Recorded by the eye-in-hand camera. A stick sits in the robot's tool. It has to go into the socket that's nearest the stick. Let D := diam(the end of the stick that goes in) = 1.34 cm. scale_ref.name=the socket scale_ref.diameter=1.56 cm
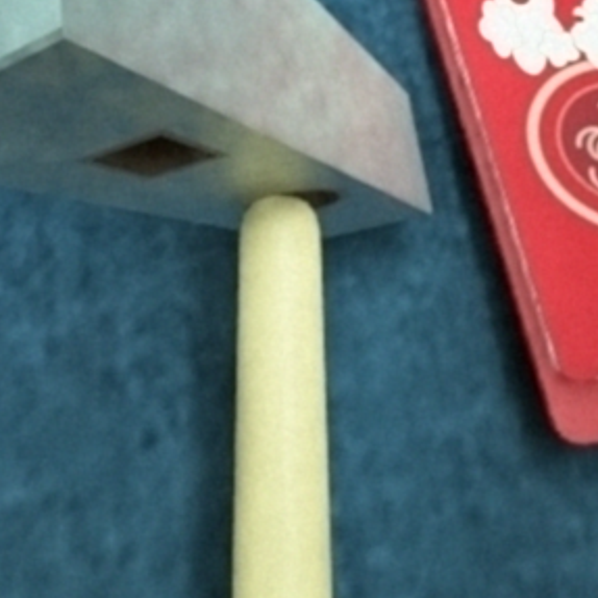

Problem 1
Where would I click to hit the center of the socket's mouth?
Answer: (298, 202)
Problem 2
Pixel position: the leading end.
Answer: (279, 197)
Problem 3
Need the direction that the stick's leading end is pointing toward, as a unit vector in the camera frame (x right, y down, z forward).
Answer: [-0.01, -0.96, 0.27]
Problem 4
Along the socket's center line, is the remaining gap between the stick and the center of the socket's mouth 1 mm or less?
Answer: Yes
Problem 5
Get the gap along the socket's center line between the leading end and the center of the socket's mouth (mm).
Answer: 0.1
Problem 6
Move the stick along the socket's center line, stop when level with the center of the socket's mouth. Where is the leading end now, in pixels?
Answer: (279, 197)
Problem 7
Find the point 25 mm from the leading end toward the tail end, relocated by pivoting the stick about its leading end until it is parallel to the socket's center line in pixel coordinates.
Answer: (301, 349)
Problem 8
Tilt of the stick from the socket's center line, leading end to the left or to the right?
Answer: Right
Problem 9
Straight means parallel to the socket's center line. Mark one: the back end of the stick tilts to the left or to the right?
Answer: left
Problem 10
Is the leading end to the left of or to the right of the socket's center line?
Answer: Left
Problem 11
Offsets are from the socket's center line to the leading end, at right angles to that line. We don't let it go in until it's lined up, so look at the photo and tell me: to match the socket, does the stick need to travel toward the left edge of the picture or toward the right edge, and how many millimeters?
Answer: Toward the right edge, 3.1 mm
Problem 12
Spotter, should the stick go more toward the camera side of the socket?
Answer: No
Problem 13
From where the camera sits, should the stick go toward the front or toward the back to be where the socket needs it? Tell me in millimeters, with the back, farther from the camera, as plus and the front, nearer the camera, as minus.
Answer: +5.8 mm
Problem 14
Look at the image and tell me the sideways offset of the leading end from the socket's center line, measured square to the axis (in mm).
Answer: 6.6
